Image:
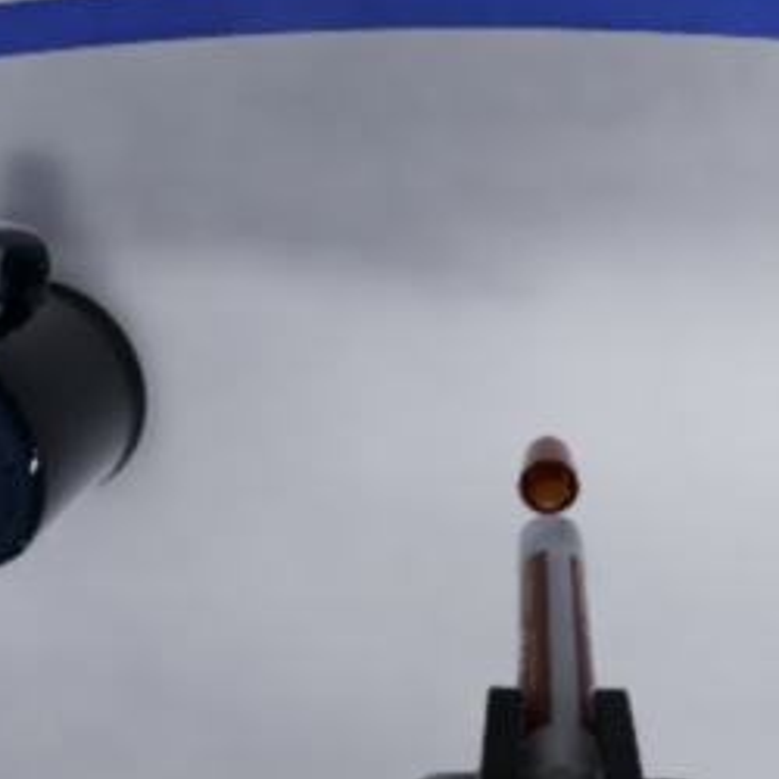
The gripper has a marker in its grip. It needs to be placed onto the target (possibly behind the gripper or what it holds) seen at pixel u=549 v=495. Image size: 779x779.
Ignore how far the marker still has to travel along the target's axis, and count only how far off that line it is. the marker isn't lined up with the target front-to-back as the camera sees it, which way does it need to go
forward, toward the camera
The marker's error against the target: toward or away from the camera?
Away
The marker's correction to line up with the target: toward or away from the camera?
Toward
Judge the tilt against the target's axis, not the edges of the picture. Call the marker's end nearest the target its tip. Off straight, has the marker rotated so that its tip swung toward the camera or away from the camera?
Toward the camera
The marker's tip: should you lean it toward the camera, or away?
away
